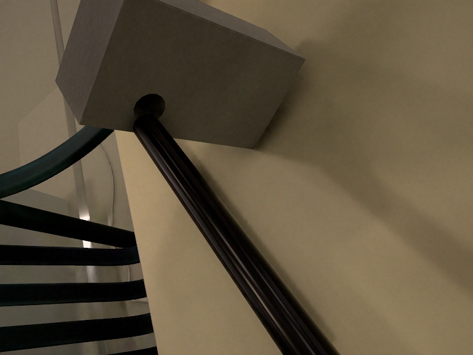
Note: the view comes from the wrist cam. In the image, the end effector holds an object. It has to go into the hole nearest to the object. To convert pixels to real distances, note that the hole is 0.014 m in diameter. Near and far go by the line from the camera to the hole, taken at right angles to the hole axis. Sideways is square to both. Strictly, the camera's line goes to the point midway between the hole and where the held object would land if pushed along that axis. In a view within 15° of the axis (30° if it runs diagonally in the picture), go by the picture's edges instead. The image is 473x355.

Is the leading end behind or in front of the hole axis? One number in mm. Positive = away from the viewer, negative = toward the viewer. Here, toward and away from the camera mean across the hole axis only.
+5.6

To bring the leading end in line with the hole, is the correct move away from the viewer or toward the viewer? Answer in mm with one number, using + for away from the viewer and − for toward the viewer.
-5.6

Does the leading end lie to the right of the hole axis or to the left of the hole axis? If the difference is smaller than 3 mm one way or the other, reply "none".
Left

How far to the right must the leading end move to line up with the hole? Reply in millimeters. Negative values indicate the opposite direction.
+5.4

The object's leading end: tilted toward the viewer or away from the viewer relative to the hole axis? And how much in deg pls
4.3° away

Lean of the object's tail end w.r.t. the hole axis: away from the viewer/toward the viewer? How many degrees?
4.3° toward
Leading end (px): (146, 126)
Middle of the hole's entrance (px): (149, 108)
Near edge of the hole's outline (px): (141, 97)
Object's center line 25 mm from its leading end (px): (169, 158)
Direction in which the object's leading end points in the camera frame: [-0.50, -0.57, 0.65]

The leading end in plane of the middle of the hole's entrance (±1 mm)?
Yes
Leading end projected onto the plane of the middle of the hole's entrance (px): (145, 124)
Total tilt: 4.3°
